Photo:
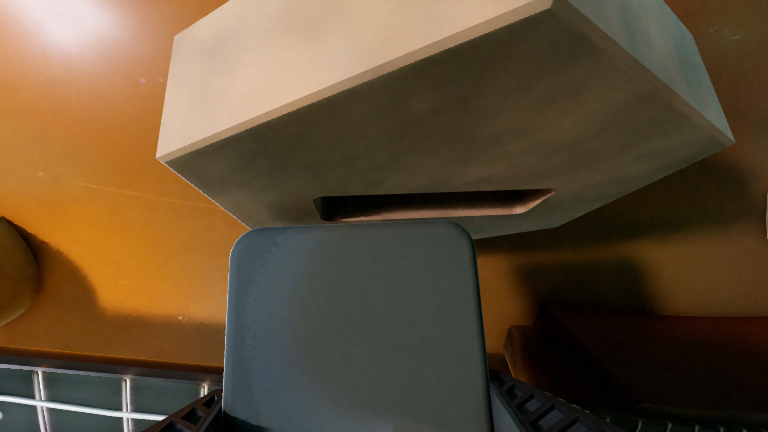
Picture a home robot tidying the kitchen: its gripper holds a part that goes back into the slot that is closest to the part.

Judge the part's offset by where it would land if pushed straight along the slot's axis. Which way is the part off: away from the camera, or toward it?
toward
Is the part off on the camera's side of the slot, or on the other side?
the camera's side
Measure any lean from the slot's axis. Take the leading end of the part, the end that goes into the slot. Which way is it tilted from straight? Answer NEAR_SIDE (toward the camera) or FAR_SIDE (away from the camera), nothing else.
NEAR_SIDE
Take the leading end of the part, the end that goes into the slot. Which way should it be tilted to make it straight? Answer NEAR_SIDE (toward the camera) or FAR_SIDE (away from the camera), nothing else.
FAR_SIDE
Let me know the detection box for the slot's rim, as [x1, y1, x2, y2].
[310, 188, 561, 221]
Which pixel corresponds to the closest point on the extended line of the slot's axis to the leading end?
(433, 227)
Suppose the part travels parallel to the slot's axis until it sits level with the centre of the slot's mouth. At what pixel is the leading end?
(354, 205)
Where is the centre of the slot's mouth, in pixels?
(431, 206)
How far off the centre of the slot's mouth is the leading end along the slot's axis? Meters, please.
0.0062 m
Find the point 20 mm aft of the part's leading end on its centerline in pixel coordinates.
(357, 302)
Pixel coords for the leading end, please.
(355, 227)
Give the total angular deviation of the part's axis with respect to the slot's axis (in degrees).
5
